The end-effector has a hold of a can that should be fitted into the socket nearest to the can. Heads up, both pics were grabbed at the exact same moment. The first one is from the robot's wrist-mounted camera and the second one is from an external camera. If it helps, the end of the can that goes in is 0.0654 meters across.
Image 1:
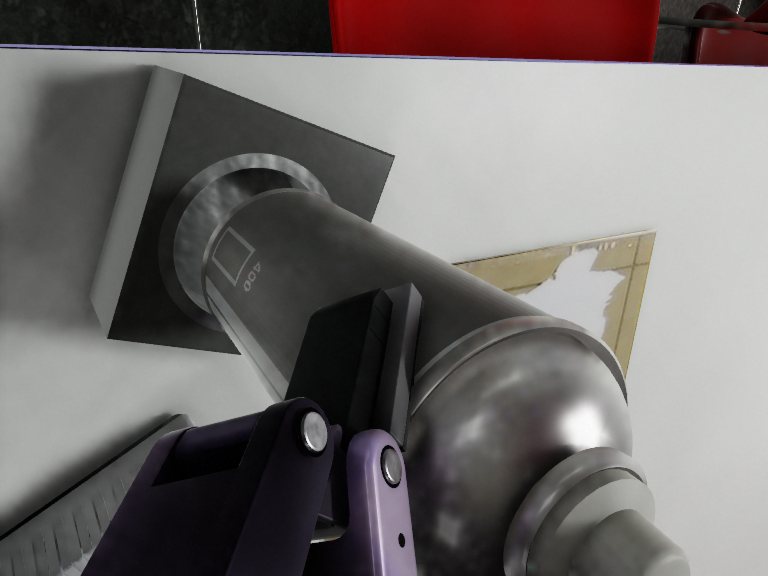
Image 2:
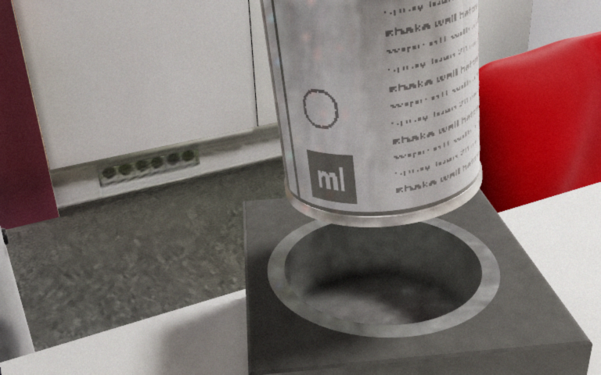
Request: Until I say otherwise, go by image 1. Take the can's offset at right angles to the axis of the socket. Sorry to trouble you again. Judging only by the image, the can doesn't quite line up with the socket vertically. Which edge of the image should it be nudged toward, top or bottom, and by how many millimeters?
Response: Bottom, 0.8 mm
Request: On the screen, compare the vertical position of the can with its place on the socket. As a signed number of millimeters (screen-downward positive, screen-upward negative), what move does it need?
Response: +0.8 mm
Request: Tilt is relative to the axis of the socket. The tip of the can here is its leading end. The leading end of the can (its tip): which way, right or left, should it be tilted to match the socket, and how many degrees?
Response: Left, 4°
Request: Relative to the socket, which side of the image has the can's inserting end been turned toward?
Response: Right
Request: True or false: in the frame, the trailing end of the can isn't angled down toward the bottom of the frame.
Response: True
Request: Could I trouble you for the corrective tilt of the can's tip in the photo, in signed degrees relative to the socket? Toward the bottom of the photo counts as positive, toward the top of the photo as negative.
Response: -3°
